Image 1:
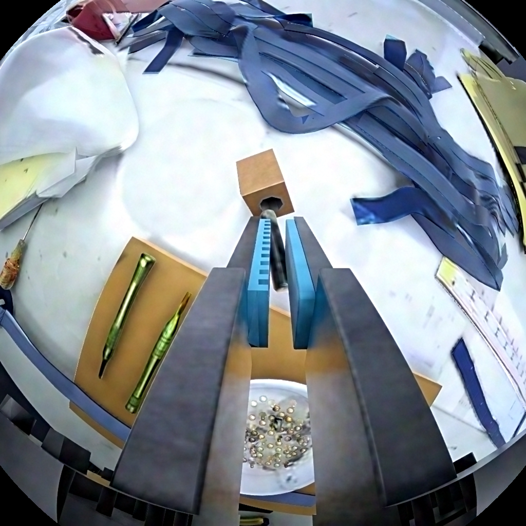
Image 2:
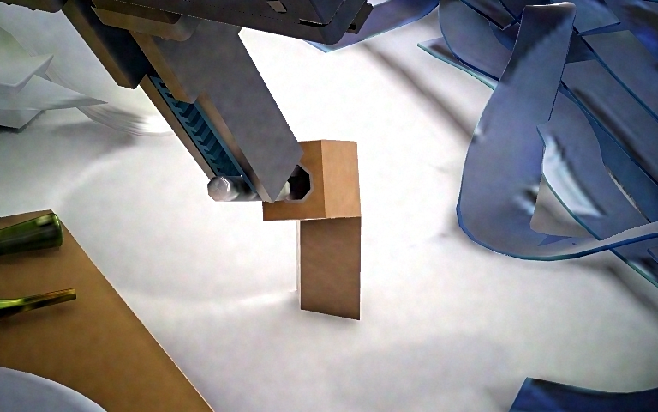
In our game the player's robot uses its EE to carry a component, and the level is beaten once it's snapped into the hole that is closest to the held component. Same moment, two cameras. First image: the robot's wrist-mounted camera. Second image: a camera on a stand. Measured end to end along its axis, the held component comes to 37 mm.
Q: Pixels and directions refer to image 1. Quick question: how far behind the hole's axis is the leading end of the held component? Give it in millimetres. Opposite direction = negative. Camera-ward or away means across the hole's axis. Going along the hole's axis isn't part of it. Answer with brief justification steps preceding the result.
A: Image 1: leading end at x=267, y=213, hole at x=271, y=204
Image 2: leading end at x=280, y=188, hole at x=293, y=182
Let g be the gap along the axis, d the offset away from image 1's camera, and s the offset to the right in image 1
s ≈ -2.6 mm
In image 1 it looks 3.3 mm out along the axis: 0.74 g + 0.68 d + 0.01 s = 3.3
In image 2 it looks 1.7 mm across the axis (down is positive): 1.0 d + 0.06 s = 1.7
Solving: g = 2.8 mm, d = 1.9 mm
Final answer: +1.9

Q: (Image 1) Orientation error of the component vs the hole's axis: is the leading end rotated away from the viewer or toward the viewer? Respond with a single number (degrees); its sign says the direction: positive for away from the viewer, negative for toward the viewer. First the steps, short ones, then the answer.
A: Leading end at x=267, y=213
30 mm back along its center line: x=279, y=272
If it were straight, that would be at x=281, y=271
The difference has a component of 0.0 px away from the viewer
At about 1.13 px/mm, that's 0.0 / 1.13 = 0.0 mm
Its tail end leans asin(0.0 / 30) = 0° that way
Final answer: 0

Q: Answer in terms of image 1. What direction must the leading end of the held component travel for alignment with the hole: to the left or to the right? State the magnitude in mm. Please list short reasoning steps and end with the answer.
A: Leading end at x=267, y=213, hole at x=271, y=204
Gap along the axis ≈ 2.7 mm
Pushed straight in, it lands at x=266, y=208
Its miss has a component of 5.7 px to the left
Scale that way ≈ 2.19 px/mm
Offset = 5.7 / 2.19 = 2.6 mm
Final answer: 2.6 mm right

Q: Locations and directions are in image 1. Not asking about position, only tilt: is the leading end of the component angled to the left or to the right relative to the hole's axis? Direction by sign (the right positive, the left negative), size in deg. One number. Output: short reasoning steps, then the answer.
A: Leading end at x=267, y=213
30 mm back along its center line: x=279, y=272
If it were straight, that would be at x=281, y=271
The difference has a component of 1.4 px to the left
At about 2.61 px/mm, that's 1.4 / 2.61 = 0.5 mm
Its tail end leans asin(0.5 / 30) = 1° that way, so its leading end points to the right
Final answer: +1
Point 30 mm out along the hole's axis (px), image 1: x=285, y=261
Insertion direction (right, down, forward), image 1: [-0.17, -0.86, 0.48]
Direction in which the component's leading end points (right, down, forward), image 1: [-0.15, -0.87, 0.48]
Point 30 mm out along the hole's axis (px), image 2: x=246, y=182
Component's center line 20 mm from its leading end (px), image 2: x=247, y=188
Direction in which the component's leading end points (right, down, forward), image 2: [0.40, -0.01, 0.91]
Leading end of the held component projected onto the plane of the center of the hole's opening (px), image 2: x=284, y=188

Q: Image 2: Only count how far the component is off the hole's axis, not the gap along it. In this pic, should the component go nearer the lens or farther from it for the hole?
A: Nearer

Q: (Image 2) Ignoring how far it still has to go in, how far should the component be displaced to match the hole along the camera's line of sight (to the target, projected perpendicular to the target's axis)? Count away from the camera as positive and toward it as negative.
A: -2.7 mm

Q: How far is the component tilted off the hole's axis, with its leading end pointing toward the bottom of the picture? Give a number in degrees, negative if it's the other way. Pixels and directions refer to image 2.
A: 0
